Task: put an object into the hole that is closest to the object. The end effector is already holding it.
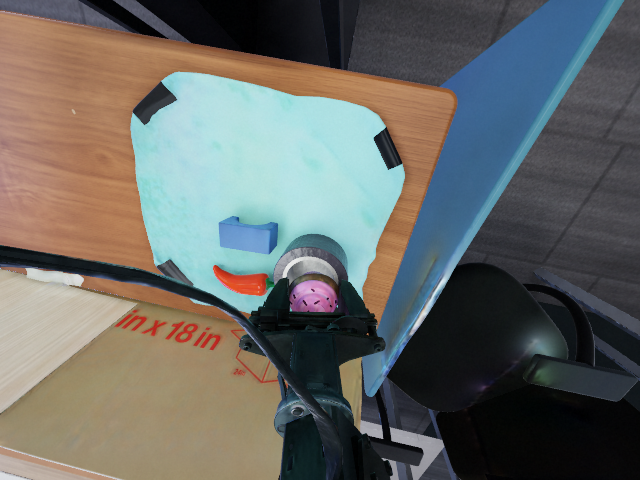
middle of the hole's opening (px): [310, 281]
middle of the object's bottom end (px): [313, 282]
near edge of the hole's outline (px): [315, 260]
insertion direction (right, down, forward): [0.11, -0.37, 0.92]
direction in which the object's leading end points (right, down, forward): [-0.04, -0.37, 0.93]
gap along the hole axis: 2.6 mm
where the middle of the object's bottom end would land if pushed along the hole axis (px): [313, 281]
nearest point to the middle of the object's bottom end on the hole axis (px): [309, 283]
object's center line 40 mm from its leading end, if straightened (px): [306, 308]

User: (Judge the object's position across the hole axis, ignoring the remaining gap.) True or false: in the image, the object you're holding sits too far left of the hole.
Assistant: False

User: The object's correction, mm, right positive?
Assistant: -3.5 mm

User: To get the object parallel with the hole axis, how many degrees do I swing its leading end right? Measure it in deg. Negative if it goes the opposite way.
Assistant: 9
